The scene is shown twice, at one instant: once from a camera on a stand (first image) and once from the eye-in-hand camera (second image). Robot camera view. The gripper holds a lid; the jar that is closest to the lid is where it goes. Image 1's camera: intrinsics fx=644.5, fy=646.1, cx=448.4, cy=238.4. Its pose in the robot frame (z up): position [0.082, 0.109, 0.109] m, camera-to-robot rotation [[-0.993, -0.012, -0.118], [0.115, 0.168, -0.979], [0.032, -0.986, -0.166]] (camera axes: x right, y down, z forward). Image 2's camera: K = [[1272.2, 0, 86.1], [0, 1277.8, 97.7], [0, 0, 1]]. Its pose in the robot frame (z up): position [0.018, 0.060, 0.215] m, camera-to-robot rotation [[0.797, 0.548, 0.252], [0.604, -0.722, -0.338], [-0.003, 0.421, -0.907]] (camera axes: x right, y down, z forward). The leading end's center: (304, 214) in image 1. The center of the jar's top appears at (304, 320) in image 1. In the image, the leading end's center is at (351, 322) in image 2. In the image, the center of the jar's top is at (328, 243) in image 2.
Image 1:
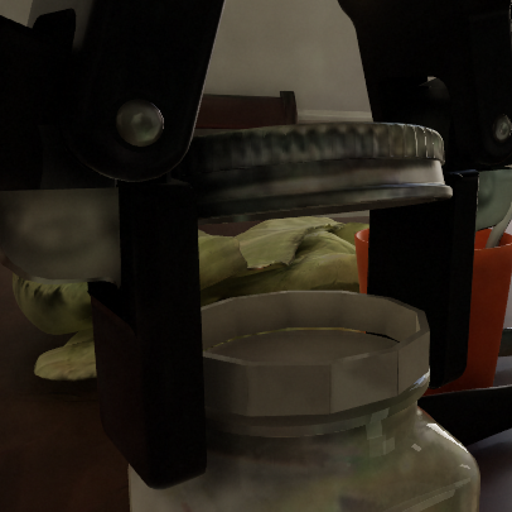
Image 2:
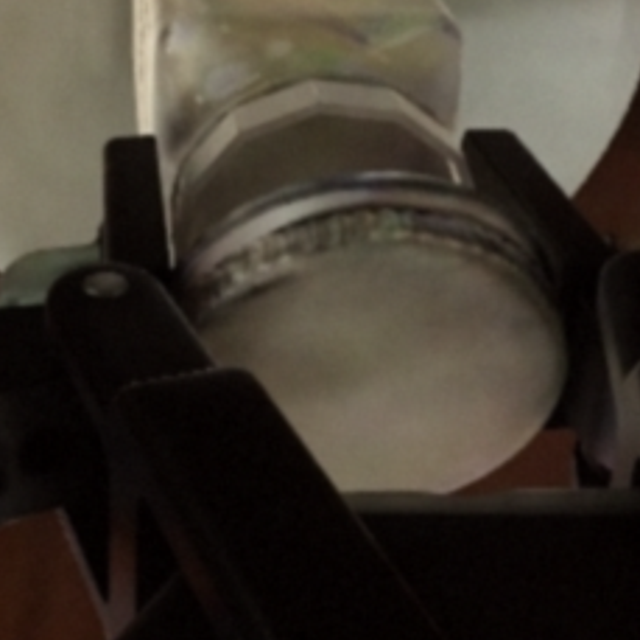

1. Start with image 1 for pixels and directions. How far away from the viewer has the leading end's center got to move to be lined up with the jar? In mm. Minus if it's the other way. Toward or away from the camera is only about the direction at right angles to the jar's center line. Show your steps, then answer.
Image 1: leading end at (304, 214), jar at (304, 320)
Image 2: leading end at (351, 322), jar at (328, 243)
Let g be the gap along the axis, d the offset away from image 1's camera, and s the offset to the right in image 1
s ≈ 0.0 mm
In image 1 it looks 15.6 mm out along the axis: 0.96 g + 0.29 d = 15.6
In image 2 it looks -0.3 mm across the axis (right is positive): -0.78 d - 0.63 s = -0.3
Solving: g = 16.1 mm, d = 0.4 mm
=> -0.4

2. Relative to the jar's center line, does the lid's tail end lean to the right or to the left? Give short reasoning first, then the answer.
Leading end at (304, 214)
10 mm back along its center line: (297, 147)
If it were straight, that would be at (303, 146)
The difference has a component of 6.4 px to the left
At about 6.98 px/mm, that's 6.4 / 6.98 = 0.9 mm
Its tail end leans asin(0.9 / 10) = 5° that way, so its leading end points to the right
=> left

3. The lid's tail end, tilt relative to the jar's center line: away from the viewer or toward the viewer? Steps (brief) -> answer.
If it were straight, the lid would be seen about 82° from end-on
It's seen about 91° from end-on
Its tail end leans 91 - 82 = 9° away from the viewer, so its leading end points toward the viewer
=> away
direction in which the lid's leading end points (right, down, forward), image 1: [0.09, 1.00, 0.03]
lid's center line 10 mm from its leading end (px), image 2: (366, 390)
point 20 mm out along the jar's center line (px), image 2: (359, 339)
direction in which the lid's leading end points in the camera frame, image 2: [0.00, -0.58, 0.82]
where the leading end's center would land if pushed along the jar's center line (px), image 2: (326, 246)
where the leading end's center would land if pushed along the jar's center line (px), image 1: (304, 320)
